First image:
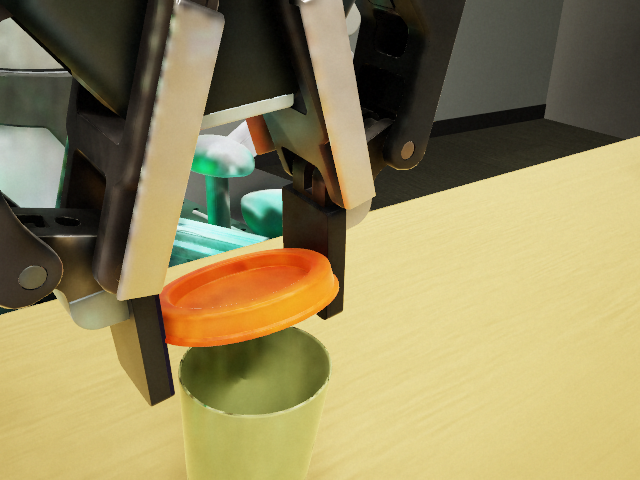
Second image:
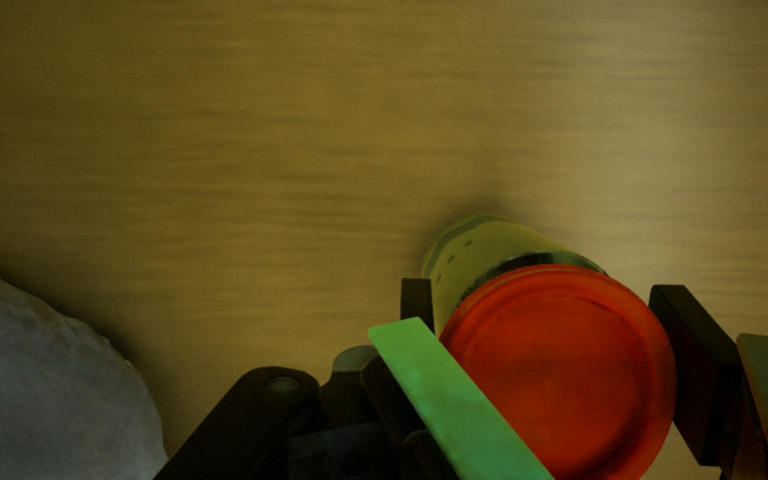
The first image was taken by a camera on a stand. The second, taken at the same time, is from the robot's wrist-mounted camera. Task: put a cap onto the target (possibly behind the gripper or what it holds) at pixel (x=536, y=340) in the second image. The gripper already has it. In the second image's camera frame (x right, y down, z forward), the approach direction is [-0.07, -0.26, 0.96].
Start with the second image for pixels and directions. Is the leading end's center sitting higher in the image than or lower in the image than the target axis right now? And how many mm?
1 mm lower
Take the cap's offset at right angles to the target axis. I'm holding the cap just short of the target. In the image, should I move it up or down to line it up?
up
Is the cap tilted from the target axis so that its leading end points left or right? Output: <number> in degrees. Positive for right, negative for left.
4
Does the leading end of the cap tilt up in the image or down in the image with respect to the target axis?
down
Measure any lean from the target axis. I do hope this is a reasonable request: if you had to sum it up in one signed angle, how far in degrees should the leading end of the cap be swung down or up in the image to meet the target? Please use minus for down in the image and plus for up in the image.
+16°
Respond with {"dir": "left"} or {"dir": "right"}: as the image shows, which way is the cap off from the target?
{"dir": "left"}
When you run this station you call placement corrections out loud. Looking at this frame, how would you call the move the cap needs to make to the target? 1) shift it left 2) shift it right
2
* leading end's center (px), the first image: (247, 303)
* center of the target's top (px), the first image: (256, 363)
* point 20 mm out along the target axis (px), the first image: (255, 303)
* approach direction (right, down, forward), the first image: [-0.02, 0.91, 0.41]
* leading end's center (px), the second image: (550, 386)
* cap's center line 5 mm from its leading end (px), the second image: (555, 391)
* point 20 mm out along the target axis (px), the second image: (562, 377)
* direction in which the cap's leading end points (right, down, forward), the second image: [0.00, 0.01, 1.00]
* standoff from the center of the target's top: 21 mm
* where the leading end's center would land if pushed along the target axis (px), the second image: (523, 345)
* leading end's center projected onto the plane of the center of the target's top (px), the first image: (249, 369)
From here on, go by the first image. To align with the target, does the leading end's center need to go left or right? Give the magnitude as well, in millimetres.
2 mm right
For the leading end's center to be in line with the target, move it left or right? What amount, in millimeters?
2 mm right
